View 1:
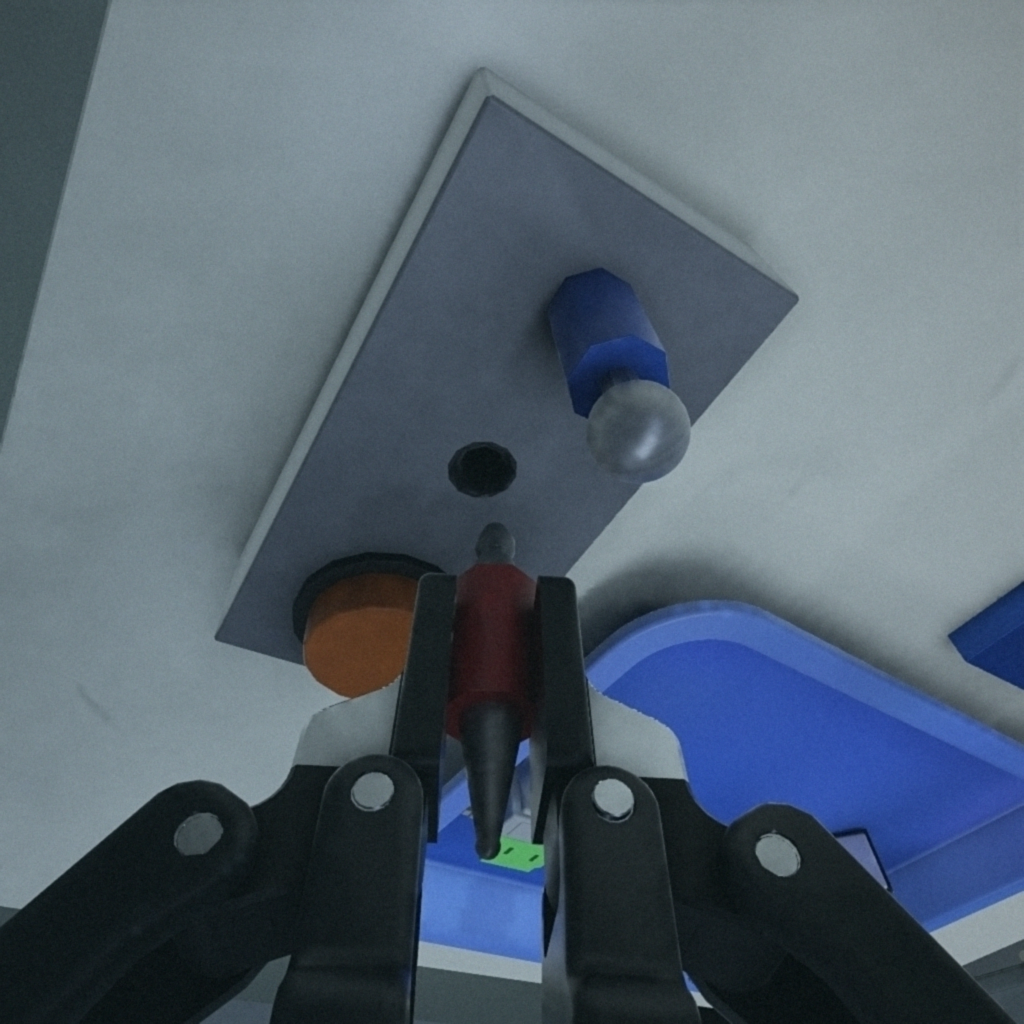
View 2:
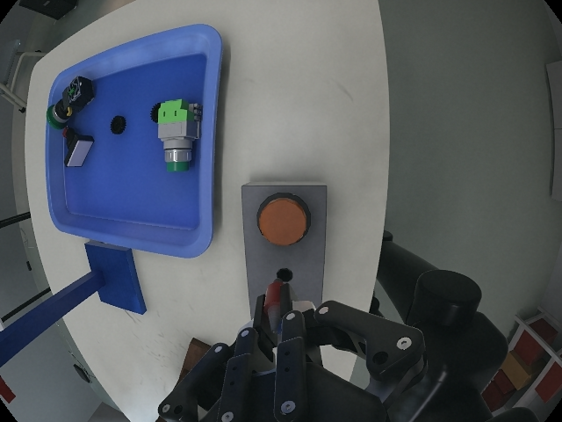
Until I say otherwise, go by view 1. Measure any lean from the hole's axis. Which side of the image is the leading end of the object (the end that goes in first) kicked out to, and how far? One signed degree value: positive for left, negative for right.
-4°
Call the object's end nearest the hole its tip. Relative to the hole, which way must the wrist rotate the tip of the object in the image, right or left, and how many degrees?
Left, 4 degrees
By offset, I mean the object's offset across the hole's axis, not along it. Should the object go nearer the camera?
Yes
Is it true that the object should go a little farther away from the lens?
No
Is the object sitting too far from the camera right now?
Yes
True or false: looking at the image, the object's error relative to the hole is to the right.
True
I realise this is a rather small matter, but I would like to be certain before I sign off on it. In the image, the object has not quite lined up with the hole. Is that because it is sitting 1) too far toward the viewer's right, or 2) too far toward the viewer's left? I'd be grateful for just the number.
1
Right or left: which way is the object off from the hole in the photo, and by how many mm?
Right, 1.7 mm
